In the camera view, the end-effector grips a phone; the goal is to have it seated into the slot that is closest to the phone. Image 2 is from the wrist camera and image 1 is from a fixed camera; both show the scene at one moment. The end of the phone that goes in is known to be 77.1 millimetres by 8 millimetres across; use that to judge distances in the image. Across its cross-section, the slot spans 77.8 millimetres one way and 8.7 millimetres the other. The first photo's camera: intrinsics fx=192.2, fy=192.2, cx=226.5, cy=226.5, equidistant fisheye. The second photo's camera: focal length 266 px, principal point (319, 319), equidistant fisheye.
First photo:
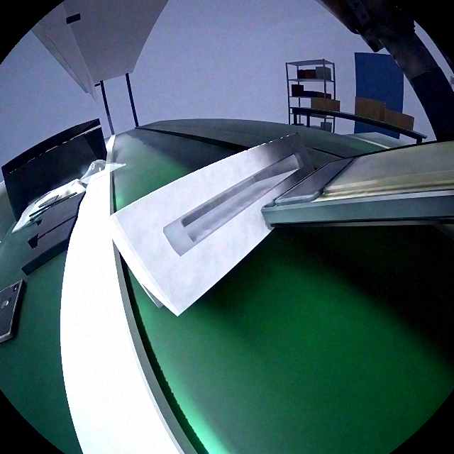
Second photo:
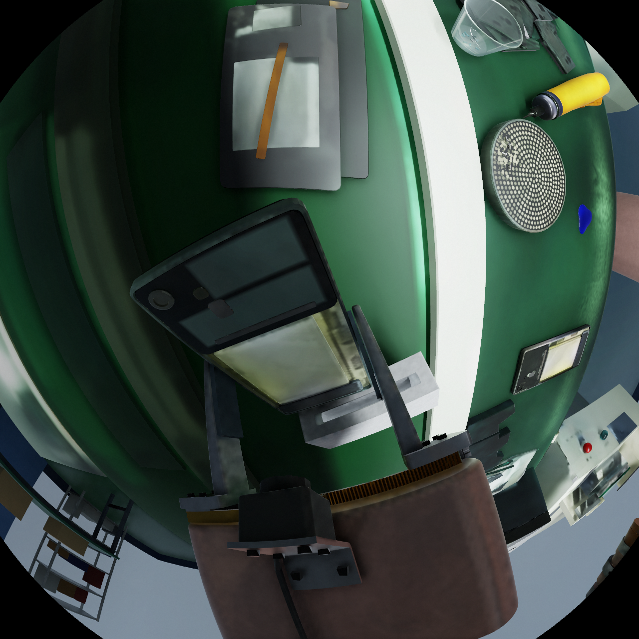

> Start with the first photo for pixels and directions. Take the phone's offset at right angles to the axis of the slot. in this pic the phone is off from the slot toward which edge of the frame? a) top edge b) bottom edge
b
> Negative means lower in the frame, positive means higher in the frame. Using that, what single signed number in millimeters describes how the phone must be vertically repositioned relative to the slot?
+6.3 mm
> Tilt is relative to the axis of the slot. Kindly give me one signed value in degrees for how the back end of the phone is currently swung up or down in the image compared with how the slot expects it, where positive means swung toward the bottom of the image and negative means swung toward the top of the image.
+1.8°
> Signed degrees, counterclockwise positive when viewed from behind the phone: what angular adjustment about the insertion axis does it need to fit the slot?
+1.5
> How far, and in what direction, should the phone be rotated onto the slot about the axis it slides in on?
1.5 degrees counterclockwise
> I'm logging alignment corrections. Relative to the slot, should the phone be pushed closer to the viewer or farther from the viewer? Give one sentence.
It should be pushed closer to the viewer.
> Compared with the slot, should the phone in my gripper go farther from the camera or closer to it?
It should go closer to the camera.
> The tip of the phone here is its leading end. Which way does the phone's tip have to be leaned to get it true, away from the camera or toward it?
Toward
